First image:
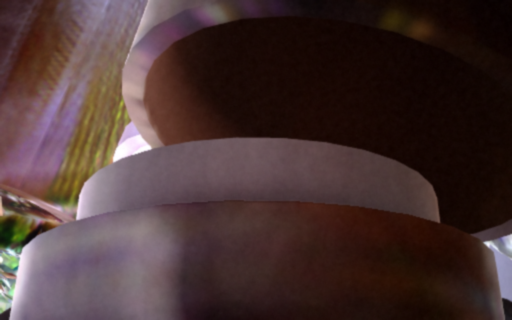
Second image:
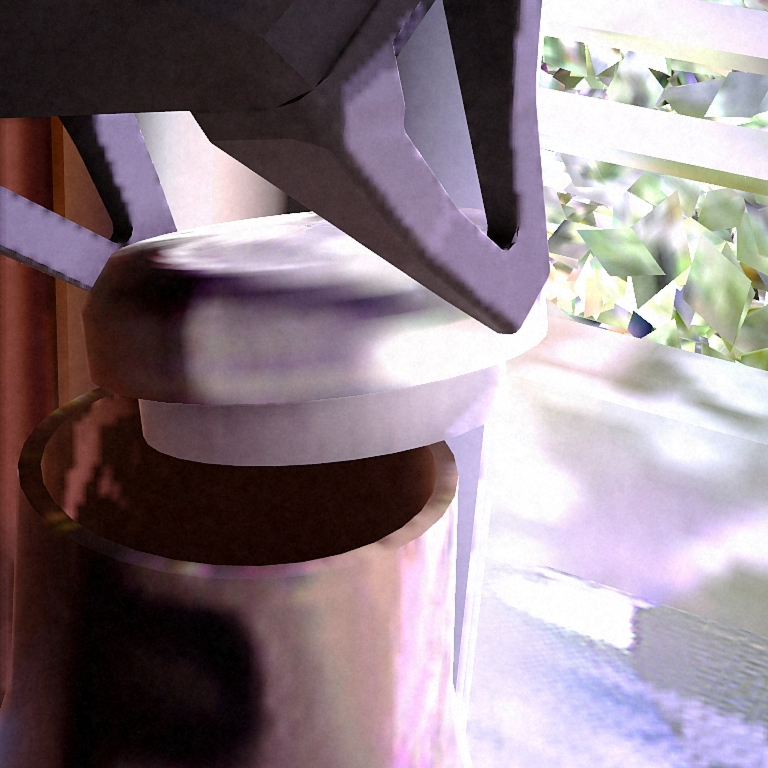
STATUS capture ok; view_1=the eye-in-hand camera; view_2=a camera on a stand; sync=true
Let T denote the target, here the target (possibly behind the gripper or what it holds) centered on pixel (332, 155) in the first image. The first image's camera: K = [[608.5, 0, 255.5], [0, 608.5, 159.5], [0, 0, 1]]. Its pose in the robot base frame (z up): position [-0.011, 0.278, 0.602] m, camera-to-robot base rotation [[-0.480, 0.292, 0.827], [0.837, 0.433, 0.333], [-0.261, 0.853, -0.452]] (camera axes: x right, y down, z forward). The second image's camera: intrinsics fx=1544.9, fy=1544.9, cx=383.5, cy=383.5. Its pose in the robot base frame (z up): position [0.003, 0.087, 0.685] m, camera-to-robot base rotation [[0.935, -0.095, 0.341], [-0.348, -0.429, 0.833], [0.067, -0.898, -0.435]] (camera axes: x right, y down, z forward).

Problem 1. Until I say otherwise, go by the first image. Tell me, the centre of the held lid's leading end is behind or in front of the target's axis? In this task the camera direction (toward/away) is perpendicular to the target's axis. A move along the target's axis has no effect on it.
Behind
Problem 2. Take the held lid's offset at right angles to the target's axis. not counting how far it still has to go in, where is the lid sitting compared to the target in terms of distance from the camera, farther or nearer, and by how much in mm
farther, 11 mm
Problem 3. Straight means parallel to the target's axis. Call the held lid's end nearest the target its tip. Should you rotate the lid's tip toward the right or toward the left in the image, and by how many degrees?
Toward the right, 15°
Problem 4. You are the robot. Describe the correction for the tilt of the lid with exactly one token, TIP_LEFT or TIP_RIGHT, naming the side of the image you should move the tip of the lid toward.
TIP_RIGHT
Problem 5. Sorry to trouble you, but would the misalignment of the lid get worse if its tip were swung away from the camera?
No
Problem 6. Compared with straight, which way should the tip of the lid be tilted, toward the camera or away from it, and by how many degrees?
Away from the camera, 3°
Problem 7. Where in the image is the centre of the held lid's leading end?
(257, 214)
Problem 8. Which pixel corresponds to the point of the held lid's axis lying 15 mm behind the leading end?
(257, 293)
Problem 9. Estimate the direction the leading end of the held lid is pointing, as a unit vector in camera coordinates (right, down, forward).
[0.01, -0.91, 0.41]
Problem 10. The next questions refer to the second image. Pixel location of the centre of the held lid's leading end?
(325, 411)
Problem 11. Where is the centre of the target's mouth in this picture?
(241, 459)
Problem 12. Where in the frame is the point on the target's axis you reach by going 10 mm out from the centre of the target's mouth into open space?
(242, 411)
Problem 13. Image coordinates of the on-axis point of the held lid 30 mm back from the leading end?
(309, 247)
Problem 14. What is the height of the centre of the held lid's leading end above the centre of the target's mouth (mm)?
11 mm
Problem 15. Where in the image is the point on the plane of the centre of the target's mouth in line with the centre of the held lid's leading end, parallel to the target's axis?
(322, 462)
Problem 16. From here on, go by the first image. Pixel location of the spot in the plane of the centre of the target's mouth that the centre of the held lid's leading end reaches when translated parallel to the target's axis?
(271, 167)
